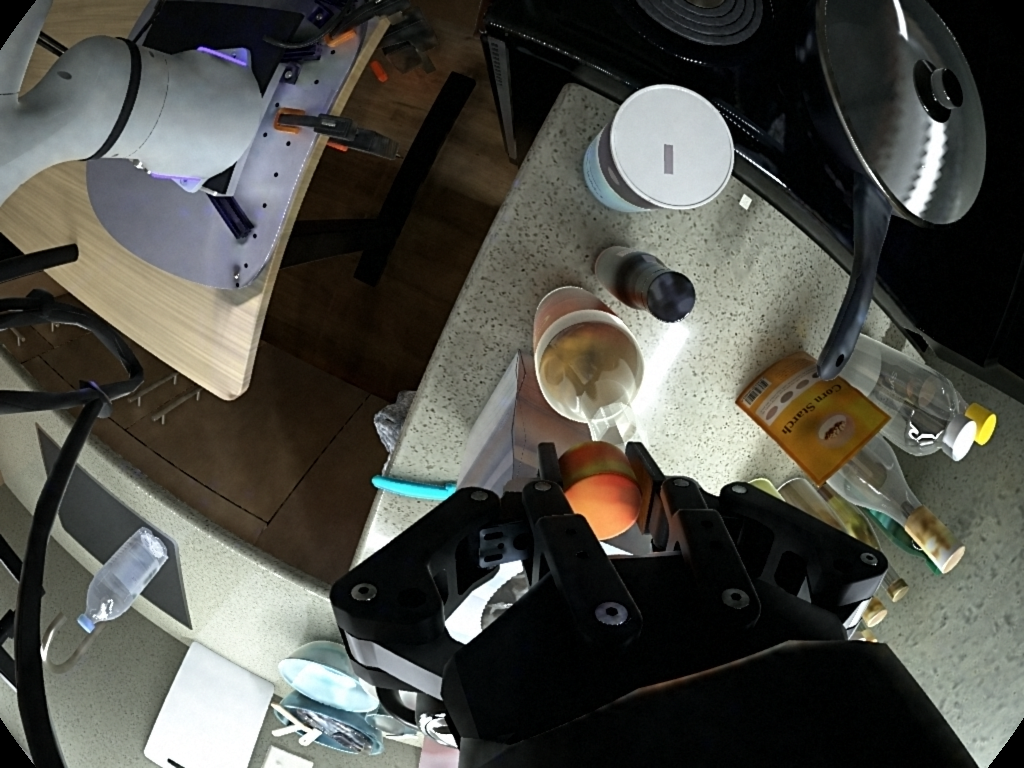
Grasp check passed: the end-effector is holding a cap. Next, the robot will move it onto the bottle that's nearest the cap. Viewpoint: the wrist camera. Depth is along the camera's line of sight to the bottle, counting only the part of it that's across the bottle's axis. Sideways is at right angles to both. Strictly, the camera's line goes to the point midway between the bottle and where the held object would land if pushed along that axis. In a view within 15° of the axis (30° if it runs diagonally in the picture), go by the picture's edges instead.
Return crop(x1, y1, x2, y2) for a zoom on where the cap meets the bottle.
crop(440, 370, 680, 610)
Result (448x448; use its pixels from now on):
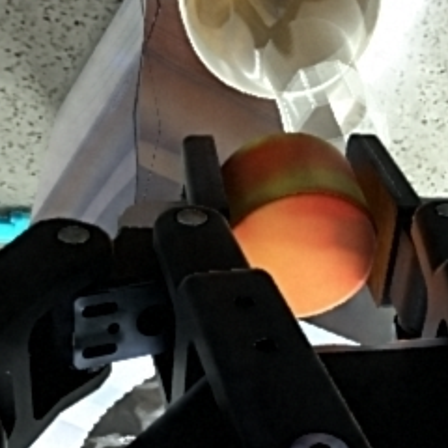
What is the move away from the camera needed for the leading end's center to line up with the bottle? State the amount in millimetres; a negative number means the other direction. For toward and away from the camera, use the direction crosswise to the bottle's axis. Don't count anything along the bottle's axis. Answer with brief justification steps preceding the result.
Leading end at [282, 192], bottle at [340, 140]
Gap along the axis ≈ 23.0 mm
Pushed straight on, it lands at [269, 138]
Its miss has a component of 24.6 px towards the camera
Scale that way ≈ 3.58 px/mm
Offset = 24.6 / 3.58 = 6.9 mm
So: 6.9
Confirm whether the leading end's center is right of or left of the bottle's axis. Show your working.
Leading end at [282, 192], bottle at [340, 140]
Gap along the axis ≈ 23.0 mm
Pushed straight on, it lands at [269, 138]
Its miss has a component of 67.0 px left
Scale that way ≈ 4.21 px/mm
Offset = 67.0 / 4.21 = 15.9 mm
So: left
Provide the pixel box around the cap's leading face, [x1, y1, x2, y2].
[210, 129, 353, 249]
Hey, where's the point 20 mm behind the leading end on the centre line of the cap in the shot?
[297, 251]
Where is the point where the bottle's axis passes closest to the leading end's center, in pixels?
[361, 193]
